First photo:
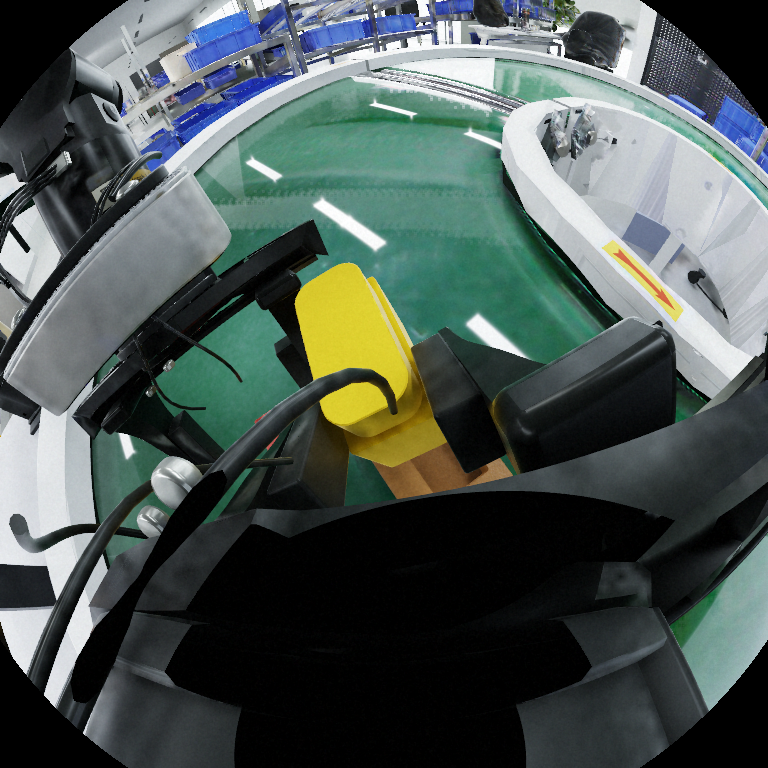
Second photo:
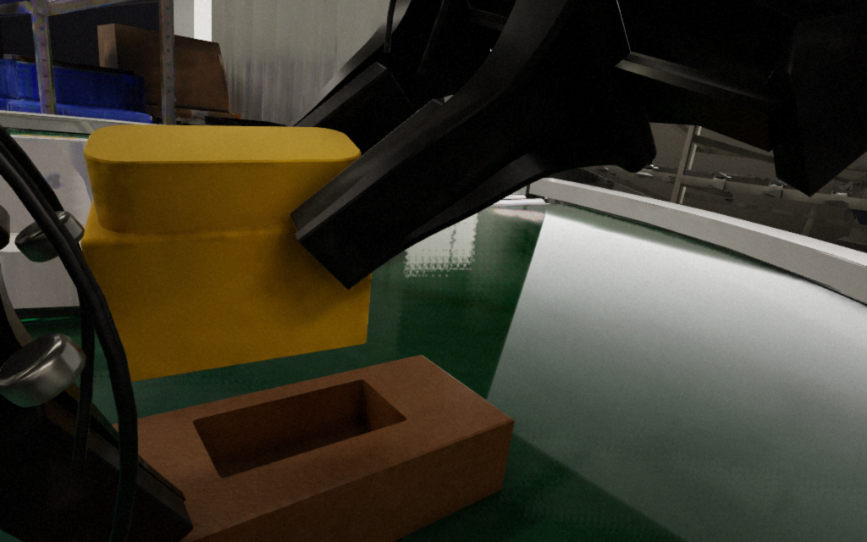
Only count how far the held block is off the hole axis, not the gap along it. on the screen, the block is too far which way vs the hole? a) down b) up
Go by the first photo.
b
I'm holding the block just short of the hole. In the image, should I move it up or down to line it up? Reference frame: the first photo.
down
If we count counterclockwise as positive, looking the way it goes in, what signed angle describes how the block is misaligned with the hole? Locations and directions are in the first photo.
-12°
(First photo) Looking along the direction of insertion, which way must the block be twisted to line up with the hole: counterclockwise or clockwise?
counterclockwise
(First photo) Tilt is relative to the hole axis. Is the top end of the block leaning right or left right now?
Left
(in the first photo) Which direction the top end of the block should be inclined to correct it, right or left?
It should be inclined to the right.
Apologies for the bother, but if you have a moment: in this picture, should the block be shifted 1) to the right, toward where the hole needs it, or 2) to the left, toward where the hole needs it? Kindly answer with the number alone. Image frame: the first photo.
1
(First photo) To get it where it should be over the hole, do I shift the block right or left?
right
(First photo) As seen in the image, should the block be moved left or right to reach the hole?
Right
